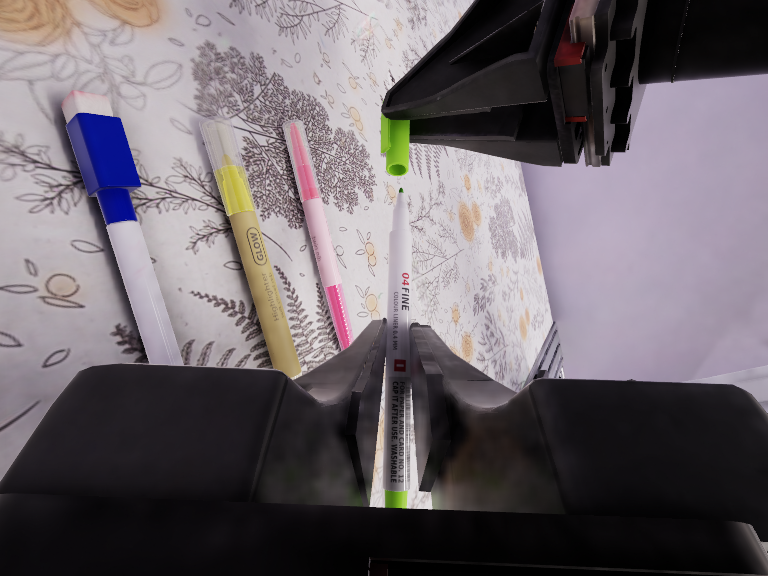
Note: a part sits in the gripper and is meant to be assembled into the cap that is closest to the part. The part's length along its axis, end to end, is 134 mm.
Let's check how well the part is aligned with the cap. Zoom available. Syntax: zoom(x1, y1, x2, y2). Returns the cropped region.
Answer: zoom(320, 150, 460, 290)
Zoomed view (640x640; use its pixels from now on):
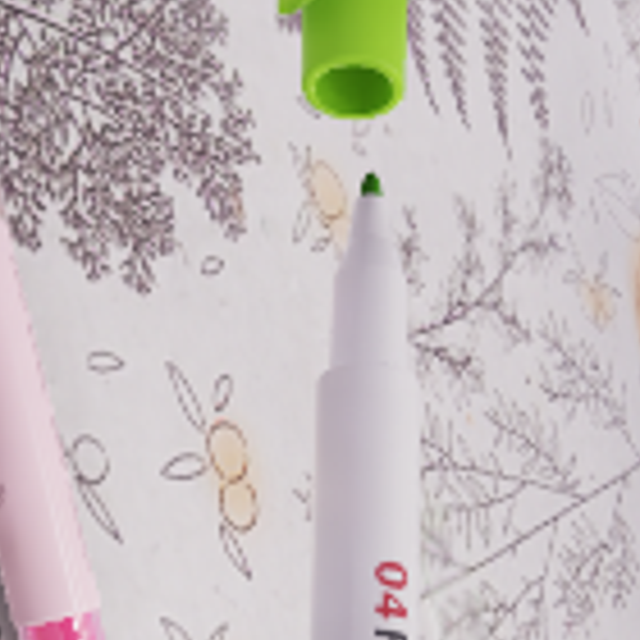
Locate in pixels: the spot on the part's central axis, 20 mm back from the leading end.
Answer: (368, 350)
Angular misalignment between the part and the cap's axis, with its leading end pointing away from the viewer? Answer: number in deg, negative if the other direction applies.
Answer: -0.5
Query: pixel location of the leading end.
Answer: (371, 171)
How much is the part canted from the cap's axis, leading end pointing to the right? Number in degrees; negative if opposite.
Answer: -0.1
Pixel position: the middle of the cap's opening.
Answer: (353, 90)
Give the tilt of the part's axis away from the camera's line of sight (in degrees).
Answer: 58.1
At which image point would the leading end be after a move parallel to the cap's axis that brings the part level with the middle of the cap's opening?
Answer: (373, 69)
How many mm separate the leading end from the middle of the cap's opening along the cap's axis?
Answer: 12.2 mm
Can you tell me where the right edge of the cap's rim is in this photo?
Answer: (392, 90)
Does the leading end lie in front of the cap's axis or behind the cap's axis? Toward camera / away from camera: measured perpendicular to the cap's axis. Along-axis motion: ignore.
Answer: in front
